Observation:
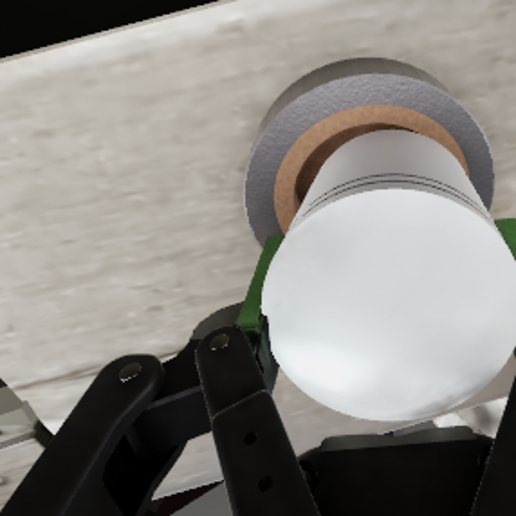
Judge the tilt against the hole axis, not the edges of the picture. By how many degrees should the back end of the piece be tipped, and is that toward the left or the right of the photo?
6°, toward the right.
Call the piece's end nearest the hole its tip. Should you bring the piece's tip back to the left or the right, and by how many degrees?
The left, 6°
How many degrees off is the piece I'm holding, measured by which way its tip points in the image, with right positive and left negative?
6°
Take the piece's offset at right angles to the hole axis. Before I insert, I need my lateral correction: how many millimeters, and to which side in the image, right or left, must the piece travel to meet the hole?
5.7 mm, left
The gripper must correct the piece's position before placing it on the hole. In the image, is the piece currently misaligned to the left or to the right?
To the right
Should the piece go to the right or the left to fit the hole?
It should go to the left.
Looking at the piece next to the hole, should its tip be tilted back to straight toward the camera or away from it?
Its tip should be tilted back toward the camera.
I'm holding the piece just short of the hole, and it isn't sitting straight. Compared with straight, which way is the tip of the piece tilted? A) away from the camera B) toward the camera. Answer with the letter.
A
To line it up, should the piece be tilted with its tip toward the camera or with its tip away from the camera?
Tilt it 12° with its tip toward the camera.
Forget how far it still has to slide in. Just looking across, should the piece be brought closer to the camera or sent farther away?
closer
